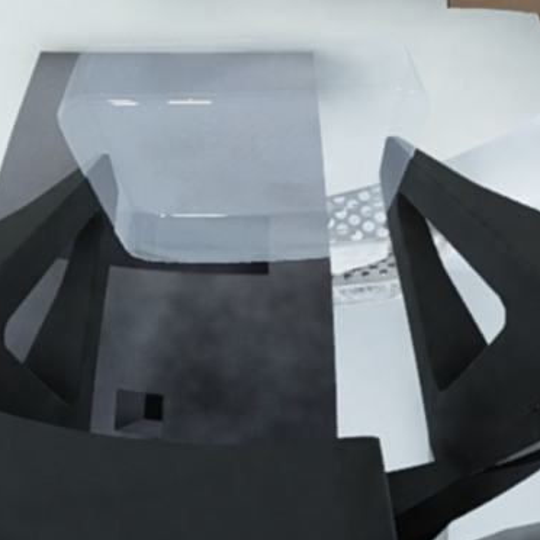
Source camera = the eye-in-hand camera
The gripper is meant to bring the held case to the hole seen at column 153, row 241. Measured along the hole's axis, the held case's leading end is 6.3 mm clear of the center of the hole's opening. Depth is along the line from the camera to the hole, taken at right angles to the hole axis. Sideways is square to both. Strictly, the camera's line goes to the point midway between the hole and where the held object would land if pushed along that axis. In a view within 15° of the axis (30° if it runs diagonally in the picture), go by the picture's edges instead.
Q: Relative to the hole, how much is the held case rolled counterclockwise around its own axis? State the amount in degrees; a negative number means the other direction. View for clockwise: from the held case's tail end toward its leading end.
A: 2

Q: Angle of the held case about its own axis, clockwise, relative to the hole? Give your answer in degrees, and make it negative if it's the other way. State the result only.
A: -2

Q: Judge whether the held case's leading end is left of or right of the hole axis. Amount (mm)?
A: Right, 28.4 mm

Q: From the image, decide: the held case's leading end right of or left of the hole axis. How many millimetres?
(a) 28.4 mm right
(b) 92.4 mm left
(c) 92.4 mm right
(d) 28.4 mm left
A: a

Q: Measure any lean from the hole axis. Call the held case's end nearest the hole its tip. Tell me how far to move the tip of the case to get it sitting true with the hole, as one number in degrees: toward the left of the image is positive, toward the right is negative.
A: -4°

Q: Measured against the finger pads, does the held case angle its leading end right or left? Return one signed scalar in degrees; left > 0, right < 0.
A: 0

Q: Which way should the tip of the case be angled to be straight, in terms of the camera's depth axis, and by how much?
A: Away from the camera, 9°

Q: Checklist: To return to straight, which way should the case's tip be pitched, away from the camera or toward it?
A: The tip should be pitched 9° away from the camera.

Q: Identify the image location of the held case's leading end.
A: (250, 238)

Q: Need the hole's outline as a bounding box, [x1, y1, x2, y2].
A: [42, 203, 270, 274]

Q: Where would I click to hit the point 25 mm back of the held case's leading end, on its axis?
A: (248, 197)

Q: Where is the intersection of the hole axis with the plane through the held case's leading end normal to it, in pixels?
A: (148, 235)

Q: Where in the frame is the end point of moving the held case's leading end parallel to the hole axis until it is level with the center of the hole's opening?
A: (251, 243)
